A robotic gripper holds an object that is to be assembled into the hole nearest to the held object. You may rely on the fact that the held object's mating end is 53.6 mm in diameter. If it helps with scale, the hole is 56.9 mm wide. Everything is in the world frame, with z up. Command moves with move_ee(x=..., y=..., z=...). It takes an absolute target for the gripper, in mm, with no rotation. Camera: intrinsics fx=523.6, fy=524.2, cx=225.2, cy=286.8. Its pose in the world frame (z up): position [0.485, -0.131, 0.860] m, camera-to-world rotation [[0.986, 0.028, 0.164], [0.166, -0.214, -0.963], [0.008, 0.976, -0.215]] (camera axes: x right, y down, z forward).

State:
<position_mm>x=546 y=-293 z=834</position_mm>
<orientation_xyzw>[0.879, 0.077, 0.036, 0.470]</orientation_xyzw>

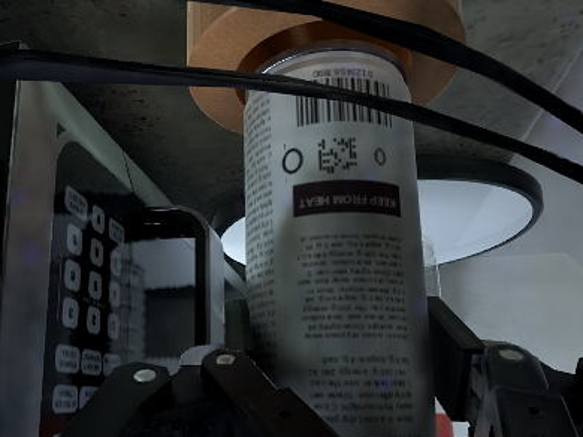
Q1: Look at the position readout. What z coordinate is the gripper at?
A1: 834
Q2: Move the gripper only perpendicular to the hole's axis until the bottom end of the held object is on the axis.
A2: move_ee(x=544, y=-290, z=834)
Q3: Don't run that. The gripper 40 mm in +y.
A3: move_ee(x=546, y=-253, z=834)
